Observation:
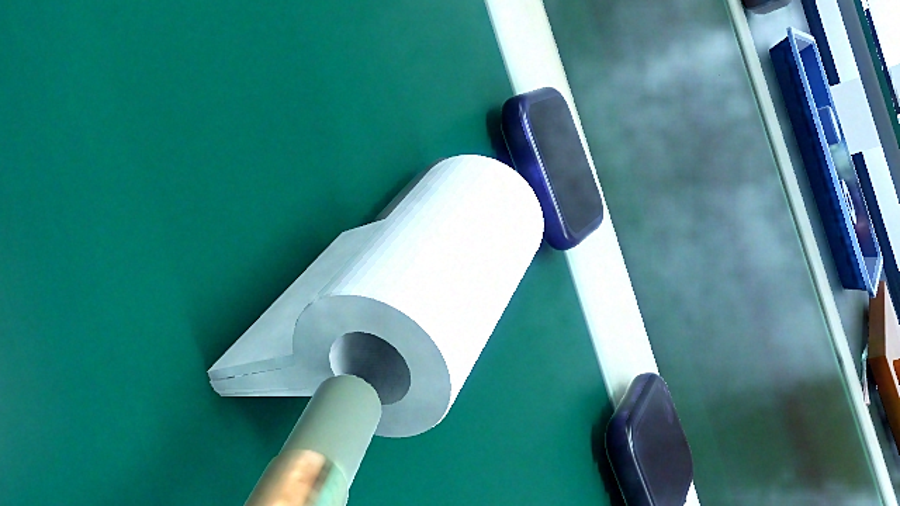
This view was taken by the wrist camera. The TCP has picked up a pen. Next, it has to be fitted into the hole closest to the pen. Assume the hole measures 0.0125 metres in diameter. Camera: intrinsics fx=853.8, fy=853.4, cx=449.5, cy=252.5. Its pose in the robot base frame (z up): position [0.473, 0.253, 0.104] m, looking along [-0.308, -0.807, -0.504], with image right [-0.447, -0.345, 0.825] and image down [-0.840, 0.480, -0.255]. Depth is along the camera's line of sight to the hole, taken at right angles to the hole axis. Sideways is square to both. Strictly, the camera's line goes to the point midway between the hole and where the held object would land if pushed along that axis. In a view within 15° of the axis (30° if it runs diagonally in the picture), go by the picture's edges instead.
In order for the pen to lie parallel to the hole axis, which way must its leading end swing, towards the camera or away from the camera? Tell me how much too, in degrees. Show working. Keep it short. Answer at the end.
Leading end at (350, 399)
10 mm back along its center line: (328, 443)
If it were straight, that would be at (317, 446)
The difference has a component of 7.8 px towards the camera
At about 4.97 px/mm, that's 7.8 / 4.97 = 1.6 mm
Its back end leans asin(1.6 / 10) = 9° that way, so its leading end points away from the camera
So: Towards, 9 degrees
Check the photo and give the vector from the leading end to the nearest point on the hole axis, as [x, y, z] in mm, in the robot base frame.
[2.1, 0.0, 2.8]
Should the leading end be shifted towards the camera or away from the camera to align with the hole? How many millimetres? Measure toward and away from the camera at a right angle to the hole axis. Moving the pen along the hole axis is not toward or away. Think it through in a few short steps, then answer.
Leading end at (350, 399), hole at (369, 369)
Gap along the axis ≈ 3.5 mm
Pushed straight in, it lands at (361, 384)
Its miss has a component of 17.1 px away from the camera
Scale that way ≈ 4.94 px/mm
Offset = 17.1 / 4.94 = 3.5 mm
So: Towards, 3.5 mm
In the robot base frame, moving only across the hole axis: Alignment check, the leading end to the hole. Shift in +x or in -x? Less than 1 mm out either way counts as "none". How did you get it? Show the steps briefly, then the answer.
Move right ≈ -0.3 mm, along [-0.85, 0.00, 0.53]
Move away from the camera ≈ -3.5 mm, along [-0.53, 0.00, -0.85]
x: -0.3 × -0.85 + -3.5 × -0.53 = 2.1 mm
So: +x
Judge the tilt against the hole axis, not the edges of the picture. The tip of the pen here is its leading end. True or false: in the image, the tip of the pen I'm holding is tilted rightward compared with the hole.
False
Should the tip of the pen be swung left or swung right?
It should be swung right.
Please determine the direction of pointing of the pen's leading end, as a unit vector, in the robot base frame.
[-0.01, -0.98, -0.18]
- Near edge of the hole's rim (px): (388, 342)
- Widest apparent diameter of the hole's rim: 89 px
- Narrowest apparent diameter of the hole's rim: 63 px
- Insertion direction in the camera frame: [0.34, -0.48, 0.81]
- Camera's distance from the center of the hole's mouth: 12.2 cm
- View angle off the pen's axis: 39 degrees
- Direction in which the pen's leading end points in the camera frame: [0.19, -0.42, 0.89]
